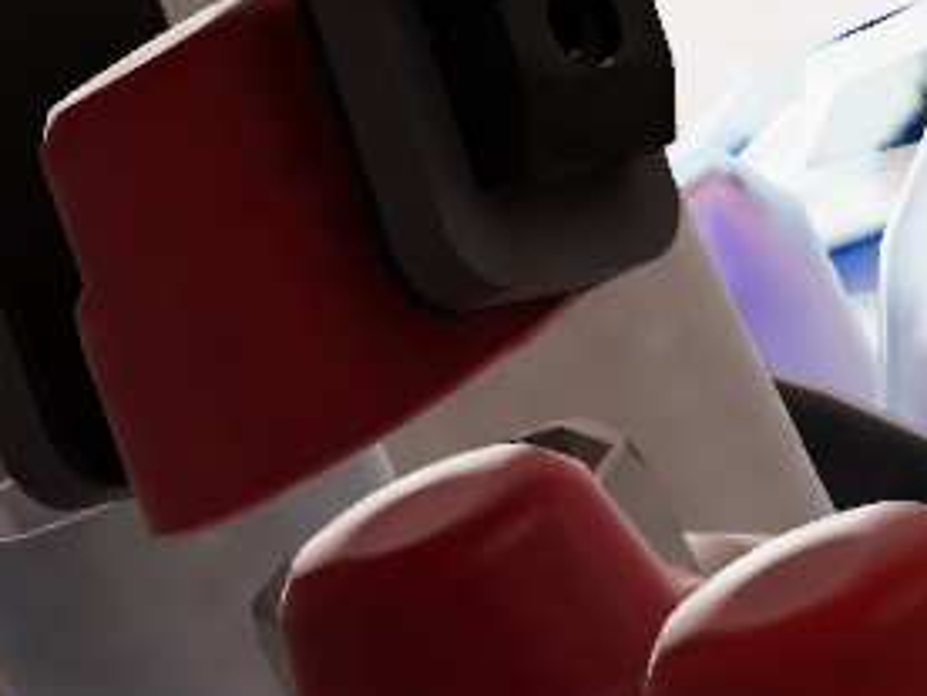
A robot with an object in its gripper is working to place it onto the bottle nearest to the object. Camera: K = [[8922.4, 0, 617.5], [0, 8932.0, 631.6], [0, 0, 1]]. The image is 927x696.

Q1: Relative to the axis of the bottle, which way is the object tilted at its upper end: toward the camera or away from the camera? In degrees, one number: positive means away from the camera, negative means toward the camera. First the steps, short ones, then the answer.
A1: If it were straight, the object would be seen about 74° from end-on
It's seen about 83° from end-on
Its upper end leans 83 - 74 = 9° away from the camera, so its bottom points toward the camera
=> +9
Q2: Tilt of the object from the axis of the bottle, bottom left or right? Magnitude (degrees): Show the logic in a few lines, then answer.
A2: Bottom at [379, 408]
20 mm back along its center line: [222, 152]
If it were straight, that would be at [248, 146]
The difference has a component of 25.7 px left
At about 15.16 px/mm, that's 25.7 / 15.16 = 1.7 mm
Its upper end leans asin(1.7 / 20) = 5° that way, so its bottom points right
=> 5° right
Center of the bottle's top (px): [439, 523]
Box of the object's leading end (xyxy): [157, 269, 605, 547]
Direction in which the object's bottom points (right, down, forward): [0.52, 0.84, 0.15]
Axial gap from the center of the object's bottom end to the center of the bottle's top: 9.1 mm
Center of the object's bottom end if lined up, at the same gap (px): [381, 406]
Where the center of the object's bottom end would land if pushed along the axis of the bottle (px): [438, 525]
